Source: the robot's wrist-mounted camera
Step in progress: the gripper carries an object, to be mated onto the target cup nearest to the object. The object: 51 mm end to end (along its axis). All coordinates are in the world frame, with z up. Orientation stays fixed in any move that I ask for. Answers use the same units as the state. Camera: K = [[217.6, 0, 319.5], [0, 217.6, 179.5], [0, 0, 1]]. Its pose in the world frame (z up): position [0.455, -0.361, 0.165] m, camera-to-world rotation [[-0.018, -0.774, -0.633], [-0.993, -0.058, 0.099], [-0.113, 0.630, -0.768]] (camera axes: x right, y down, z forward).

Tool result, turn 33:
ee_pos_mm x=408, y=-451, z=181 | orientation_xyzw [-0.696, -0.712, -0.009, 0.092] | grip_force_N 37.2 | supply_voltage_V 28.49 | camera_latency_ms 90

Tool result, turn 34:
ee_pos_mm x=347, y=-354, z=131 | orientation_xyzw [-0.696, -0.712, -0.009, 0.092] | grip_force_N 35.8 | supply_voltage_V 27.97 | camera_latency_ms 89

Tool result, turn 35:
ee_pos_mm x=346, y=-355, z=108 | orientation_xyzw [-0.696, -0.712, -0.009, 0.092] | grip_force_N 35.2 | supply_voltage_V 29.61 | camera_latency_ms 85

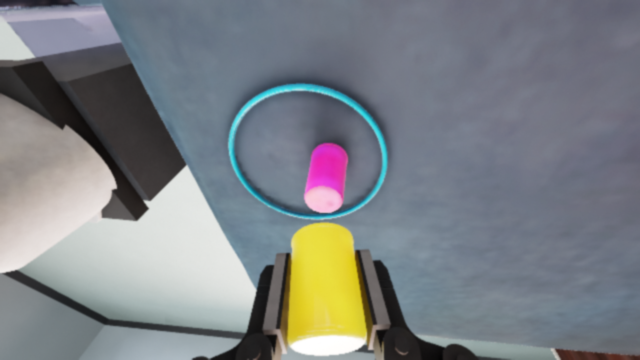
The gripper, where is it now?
x=346, y=-355, z=108
